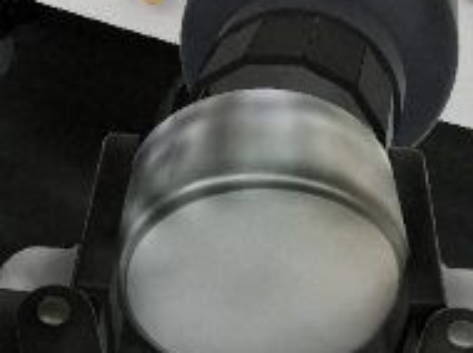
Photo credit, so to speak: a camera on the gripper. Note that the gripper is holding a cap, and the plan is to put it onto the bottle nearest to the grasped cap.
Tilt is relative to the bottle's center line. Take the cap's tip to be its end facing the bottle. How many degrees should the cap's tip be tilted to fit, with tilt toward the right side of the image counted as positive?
15°
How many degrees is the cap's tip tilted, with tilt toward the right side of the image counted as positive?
-15°
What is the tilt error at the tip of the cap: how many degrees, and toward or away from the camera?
3° toward the camera
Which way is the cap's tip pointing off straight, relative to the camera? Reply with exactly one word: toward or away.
toward
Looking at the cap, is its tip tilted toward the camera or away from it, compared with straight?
toward
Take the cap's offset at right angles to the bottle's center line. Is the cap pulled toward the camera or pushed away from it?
pushed
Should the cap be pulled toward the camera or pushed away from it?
pulled
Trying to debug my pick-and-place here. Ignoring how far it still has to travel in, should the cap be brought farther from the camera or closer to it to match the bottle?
Closer
